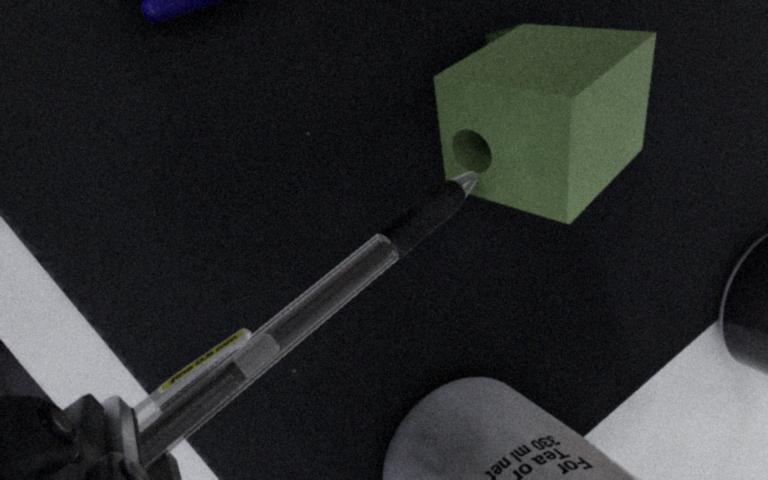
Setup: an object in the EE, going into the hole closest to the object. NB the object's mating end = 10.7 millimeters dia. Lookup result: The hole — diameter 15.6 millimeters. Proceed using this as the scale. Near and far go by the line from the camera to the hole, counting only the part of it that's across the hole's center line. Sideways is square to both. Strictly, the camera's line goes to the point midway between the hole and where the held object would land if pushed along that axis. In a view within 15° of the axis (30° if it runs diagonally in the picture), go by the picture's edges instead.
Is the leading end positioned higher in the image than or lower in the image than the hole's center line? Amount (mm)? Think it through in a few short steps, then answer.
Leading end at x=474, y=175, hole at x=471, y=151
Gap along the axis ≈ 3.6 mm
Pushed straight in, it lands at x=480, y=170
Its miss has a component of 20.3 px down in the image
Scale that way ≈ 3.03 px/mm
Offset = 20.3 / 3.03 = 6.7 mm
So: Lower, 6.7 mm

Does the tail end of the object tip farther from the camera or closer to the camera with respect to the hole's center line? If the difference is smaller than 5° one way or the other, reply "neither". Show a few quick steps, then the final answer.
If it were straight, the object would be seen about 47° from end-on
It's seen about 55° from end-on
Its tail end leans 55 - 47 = 8° farther from the camera, so its leading end points closer to the camera
So: Farther

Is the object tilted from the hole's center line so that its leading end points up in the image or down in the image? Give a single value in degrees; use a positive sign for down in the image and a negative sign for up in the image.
-1
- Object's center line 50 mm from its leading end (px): x=362, y=266
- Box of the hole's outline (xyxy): [452, 129, 491, 172]
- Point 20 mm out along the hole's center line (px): x=433, y=180
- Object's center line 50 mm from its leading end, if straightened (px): x=370, y=257
